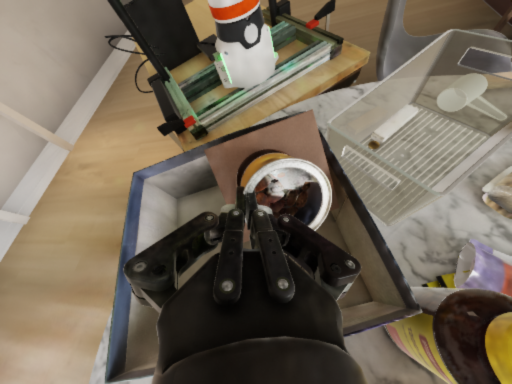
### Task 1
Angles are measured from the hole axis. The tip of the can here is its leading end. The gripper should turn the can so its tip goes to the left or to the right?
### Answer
So the tip goes to the right.
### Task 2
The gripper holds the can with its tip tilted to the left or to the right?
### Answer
The tip is tilted to the left.
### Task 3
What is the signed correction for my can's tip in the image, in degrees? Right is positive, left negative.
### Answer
4.9°
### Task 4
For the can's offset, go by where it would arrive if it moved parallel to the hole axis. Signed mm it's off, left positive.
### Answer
-5.1 mm
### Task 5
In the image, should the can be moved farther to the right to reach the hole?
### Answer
No
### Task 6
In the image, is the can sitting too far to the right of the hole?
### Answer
Yes
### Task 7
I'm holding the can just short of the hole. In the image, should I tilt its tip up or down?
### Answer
Down
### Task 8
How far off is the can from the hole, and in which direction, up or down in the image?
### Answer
3.8 mm down
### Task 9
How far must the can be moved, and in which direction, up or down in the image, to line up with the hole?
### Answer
3.8 mm up
